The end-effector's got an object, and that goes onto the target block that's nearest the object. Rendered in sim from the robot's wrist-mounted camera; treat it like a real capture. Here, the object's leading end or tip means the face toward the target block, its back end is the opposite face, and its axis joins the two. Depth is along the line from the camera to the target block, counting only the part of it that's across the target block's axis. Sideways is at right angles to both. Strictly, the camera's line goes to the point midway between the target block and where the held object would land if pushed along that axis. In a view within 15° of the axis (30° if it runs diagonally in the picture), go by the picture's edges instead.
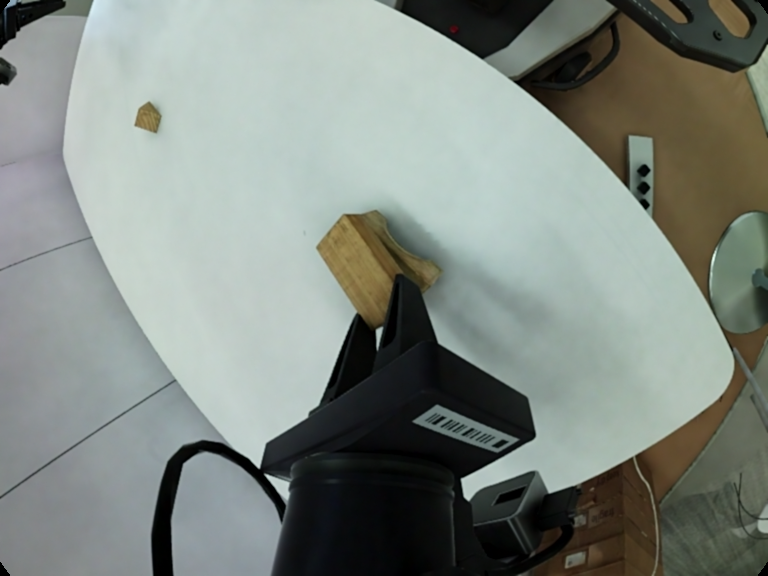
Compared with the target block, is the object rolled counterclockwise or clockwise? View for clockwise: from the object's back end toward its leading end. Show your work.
Across its leading end, its midline runs from (345, 229) to (403, 312)
Matched to the target block, that would run from (342, 233) to (407, 308)
So it's rolled about 7° clockwise
Answer: clockwise
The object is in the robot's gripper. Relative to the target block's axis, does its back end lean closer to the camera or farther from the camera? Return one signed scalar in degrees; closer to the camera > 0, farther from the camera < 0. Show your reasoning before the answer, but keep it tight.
Leading end at (373, 269)
10 mm back along its center line: (363, 271)
If it were straight, that would be at (364, 274)
The difference has a component of 0.3 px farther from the camera
At about 1.52 px/mm, that's 0.3 / 1.52 = 0.2 mm
Its back end leans asin(0.2 / 10) = 1° that way, so its leading end points closer to the camera
Answer: -1
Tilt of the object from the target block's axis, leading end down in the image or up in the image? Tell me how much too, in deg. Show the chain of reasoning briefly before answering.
Leading end at (373, 269)
10 mm back along its center line: (363, 271)
If it were straight, that would be at (364, 274)
The difference has a component of 3.5 px up in the image
At about 1.84 px/mm, that's 3.5 / 1.84 = 1.9 mm
Its back end leans asin(1.9 / 10) = 11° that way, so its leading end points down in the image
Answer: down, 11°
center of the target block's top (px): (377, 266)
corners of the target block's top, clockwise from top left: (353, 214), (431, 285), (400, 318), (330, 250)
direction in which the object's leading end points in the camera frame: [0.54, -0.17, 0.83]
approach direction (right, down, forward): [0.43, -0.33, 0.84]
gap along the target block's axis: 5.8 mm
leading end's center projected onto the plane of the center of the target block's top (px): (377, 266)
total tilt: 11°
